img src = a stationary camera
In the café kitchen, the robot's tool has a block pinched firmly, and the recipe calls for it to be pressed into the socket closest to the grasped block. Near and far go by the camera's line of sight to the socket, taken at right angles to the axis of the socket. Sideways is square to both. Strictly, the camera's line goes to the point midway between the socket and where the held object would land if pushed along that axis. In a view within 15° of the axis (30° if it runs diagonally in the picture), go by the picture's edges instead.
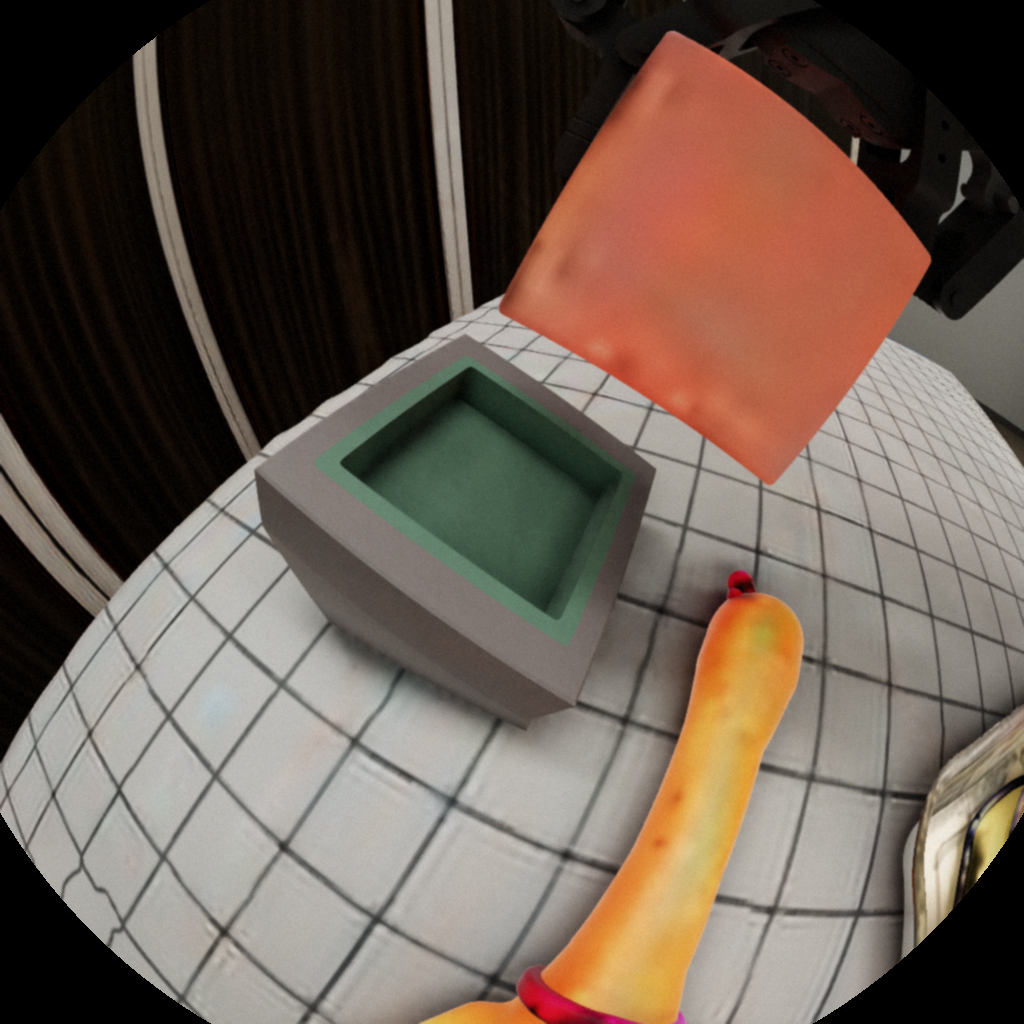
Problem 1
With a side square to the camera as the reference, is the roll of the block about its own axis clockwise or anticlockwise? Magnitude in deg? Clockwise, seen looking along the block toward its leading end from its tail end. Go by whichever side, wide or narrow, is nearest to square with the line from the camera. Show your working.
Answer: Across its leading end, its midline runs from (520,298) to (728,430)
Square to the camera, that would run from (527,298) to (734,439)
So it's rolled about 13° anticlockwise
So: anticlockwise, 13°

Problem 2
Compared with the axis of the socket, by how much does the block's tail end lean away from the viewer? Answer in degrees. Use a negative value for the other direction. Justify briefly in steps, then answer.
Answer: If it were straight, the block would be seen about 69° from end-on
It's seen about 83° from end-on
Its tail end leans 83 - 69 = 14° away from the viewer, so its leading end points toward the viewer
So: +14

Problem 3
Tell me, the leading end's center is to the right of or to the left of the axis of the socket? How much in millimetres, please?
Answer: right, 12.6 mm

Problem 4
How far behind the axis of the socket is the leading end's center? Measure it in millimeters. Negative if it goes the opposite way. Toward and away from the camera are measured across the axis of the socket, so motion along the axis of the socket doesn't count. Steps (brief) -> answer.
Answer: Leading end at (634,364), socket at (505,467)
Gap along the axis ≈ 44.3 mm
Pushed straight in, it lands at (556,465)
Its miss has a component of 30.8 px away from the viewer
Scale that way ≈ 2.06 px/mm
Offset = 30.8 / 2.06 = 15.0 mm
So: +15.0

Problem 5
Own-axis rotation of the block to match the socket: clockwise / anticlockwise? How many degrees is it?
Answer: clockwise, 11°

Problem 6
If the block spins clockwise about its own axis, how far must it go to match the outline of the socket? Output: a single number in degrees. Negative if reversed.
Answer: +11

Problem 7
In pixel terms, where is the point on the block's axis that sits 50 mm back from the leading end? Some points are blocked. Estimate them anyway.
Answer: (732,215)

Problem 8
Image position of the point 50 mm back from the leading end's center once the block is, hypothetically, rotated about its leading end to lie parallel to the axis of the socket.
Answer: (747,216)
